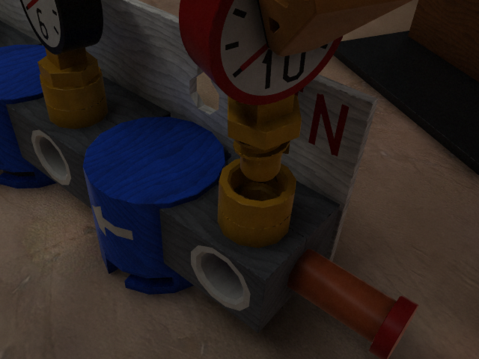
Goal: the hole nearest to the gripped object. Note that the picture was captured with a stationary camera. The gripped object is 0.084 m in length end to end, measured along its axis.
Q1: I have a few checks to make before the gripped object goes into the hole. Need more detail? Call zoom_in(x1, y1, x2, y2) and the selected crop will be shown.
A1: zoom_in(150, 60, 380, 290)
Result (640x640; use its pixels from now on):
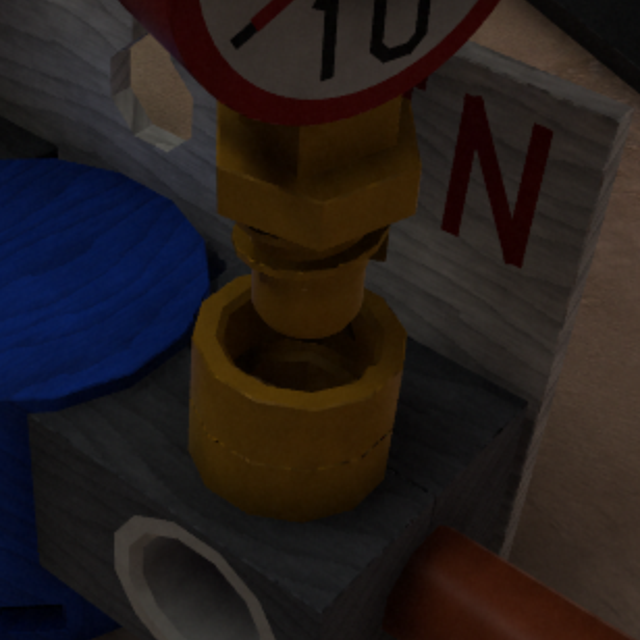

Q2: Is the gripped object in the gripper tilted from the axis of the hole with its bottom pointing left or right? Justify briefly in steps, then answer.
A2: Bottom at (306, 305)
30 mm back along its center line: (317, 124)
If it were straight, that would be at (326, 115)
The difference has a component of 8.2 px left
At about 8.32 px/mm, that's 8.2 / 8.32 = 1.0 mm
Its tail end leans asin(1.0 / 30) = 2° that way, so its bottom points right
So: Right

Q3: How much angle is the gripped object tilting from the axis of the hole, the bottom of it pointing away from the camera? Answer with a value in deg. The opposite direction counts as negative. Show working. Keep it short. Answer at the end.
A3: If it were straight, the gripped object would be seen about 50° from end-on
It's seen about 47° from end-on
Its tail end leans 50 - 47 = 3° toward the camera, so its bottom points away from the camera
So: +3
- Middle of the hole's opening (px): (300, 333)
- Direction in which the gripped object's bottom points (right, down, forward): [-0.01, 0.71, 0.70]
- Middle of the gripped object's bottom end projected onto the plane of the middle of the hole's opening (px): (303, 331)
